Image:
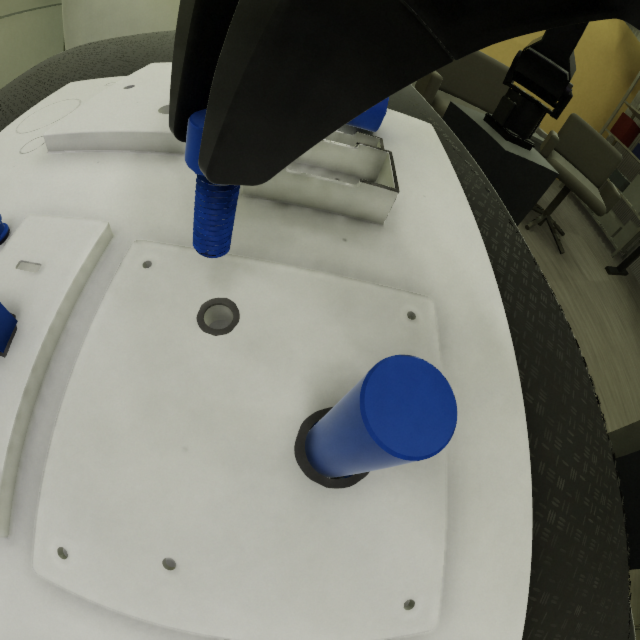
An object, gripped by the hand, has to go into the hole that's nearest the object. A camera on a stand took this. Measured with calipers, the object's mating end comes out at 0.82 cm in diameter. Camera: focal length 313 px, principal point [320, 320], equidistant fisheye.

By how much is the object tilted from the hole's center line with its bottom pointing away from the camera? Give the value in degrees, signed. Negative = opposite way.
-3

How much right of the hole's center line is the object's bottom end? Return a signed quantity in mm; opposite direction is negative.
-0.1

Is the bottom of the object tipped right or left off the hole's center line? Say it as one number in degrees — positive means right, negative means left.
-7

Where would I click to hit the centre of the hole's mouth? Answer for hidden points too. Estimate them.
[218, 315]

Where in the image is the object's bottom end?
[211, 245]

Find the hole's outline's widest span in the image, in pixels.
30

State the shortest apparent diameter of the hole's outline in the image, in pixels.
26

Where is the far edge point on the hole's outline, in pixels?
[216, 303]

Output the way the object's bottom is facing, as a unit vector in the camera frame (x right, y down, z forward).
[-0.31, 0.56, 0.77]

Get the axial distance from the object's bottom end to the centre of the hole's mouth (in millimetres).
29.5

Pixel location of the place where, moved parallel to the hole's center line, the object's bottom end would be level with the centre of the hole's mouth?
[218, 315]

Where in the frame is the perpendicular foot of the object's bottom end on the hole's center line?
[211, 245]

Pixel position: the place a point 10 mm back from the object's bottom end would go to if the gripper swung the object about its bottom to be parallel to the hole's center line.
[209, 209]
